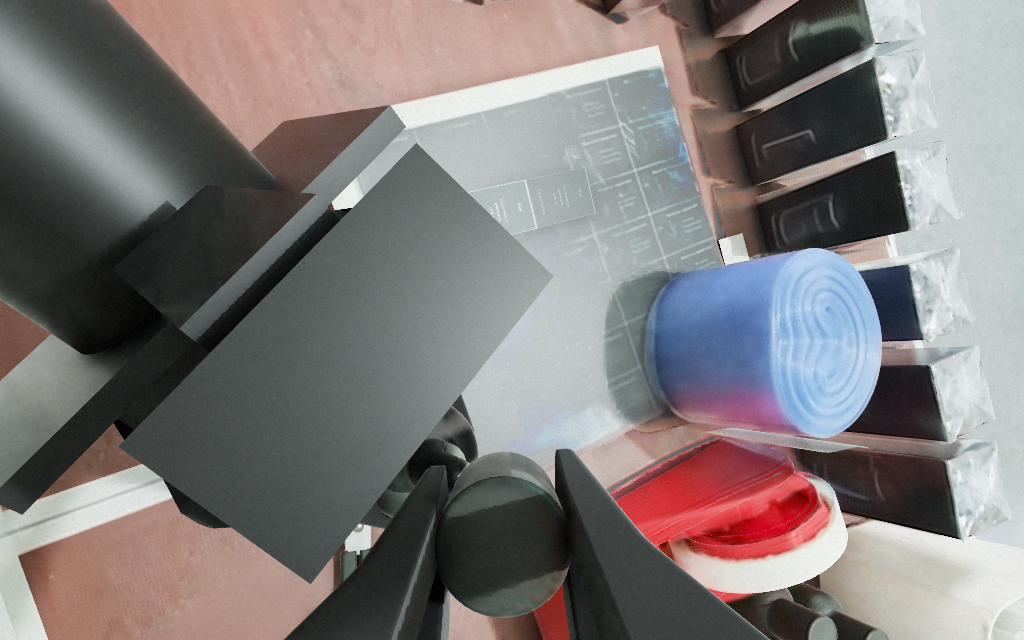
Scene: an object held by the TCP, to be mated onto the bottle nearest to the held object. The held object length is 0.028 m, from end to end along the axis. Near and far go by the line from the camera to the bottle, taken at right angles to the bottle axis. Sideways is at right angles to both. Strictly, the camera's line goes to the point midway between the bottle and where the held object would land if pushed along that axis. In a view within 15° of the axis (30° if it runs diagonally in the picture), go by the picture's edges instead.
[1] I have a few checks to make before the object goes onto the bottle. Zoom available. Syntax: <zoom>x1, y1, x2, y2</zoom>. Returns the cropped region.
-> <zoom>410, 360, 670, 620</zoom>
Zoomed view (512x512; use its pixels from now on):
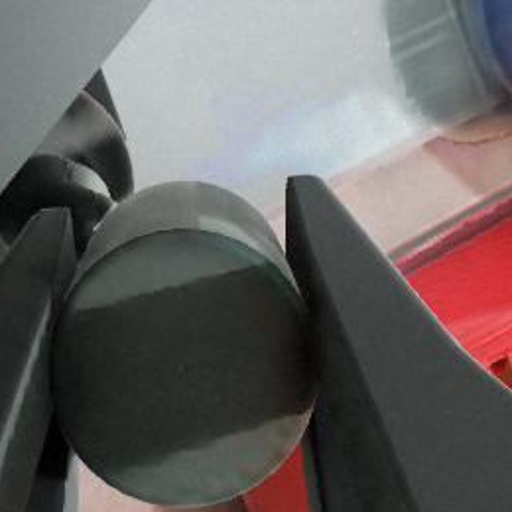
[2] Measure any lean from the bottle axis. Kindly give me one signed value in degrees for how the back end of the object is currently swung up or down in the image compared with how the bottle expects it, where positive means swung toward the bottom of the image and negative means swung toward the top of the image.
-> +11°
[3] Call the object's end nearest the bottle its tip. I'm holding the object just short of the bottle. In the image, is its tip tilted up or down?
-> Up
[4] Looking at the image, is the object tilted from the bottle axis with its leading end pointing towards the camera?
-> no
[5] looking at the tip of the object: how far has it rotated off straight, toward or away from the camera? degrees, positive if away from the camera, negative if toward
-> +20°
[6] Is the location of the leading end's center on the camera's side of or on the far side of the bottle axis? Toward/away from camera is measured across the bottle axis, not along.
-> far side
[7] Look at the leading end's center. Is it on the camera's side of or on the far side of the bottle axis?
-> far side
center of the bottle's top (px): (91, 231)
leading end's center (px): (184, 285)
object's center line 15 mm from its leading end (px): (183, 324)
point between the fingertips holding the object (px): (179, 242)
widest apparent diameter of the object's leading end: 213 px
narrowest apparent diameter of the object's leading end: 207 px
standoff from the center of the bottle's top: 29 mm
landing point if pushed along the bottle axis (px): (94, 234)
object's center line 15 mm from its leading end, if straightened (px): (248, 322)
